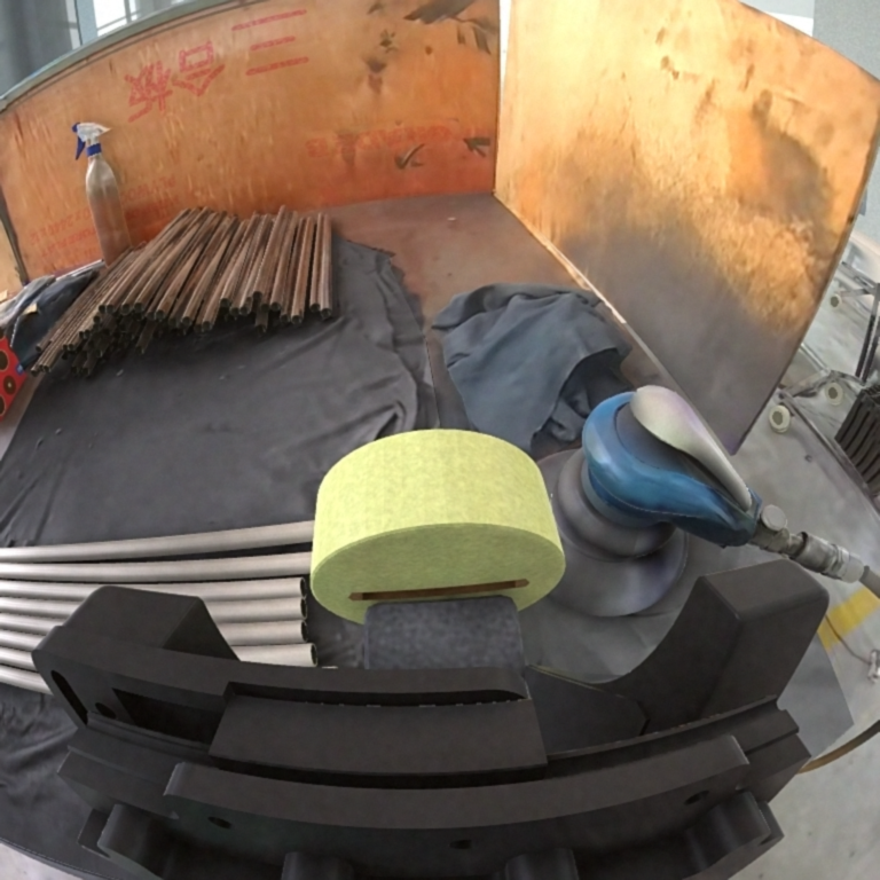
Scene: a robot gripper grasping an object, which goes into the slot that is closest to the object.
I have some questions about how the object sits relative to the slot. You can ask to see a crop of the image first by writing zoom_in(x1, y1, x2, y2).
zoom_in(310, 480, 590, 760)
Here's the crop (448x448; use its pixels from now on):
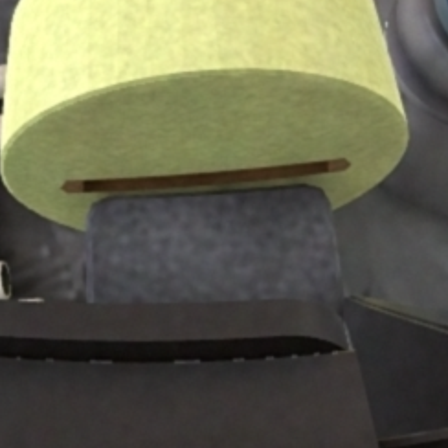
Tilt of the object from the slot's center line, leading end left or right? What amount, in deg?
right, 0.8°
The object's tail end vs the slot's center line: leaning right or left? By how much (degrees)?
left, 0.8°
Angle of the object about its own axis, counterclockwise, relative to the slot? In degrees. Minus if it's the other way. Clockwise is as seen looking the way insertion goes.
-1.3
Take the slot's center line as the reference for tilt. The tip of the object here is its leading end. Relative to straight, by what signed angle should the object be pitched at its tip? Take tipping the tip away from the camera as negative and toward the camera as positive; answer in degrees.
-5.4°
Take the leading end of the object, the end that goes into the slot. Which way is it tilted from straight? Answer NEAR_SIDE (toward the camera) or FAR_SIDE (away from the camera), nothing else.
NEAR_SIDE
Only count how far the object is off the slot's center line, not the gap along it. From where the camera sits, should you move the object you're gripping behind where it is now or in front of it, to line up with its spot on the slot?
In front
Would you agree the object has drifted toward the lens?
No
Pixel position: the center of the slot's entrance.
(206, 178)
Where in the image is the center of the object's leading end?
(207, 190)
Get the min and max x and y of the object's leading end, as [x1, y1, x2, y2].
[95, 180, 317, 197]
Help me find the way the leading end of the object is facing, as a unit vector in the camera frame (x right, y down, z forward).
[-0.07, -0.79, 0.61]
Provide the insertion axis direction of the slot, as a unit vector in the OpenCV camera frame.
[-0.08, -0.73, 0.68]
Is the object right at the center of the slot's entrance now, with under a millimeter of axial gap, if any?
yes
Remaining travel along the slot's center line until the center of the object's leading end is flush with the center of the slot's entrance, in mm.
1 mm
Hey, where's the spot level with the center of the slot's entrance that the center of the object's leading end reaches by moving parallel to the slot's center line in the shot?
(207, 188)
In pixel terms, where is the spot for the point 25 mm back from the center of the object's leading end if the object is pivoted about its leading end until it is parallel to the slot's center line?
(216, 287)
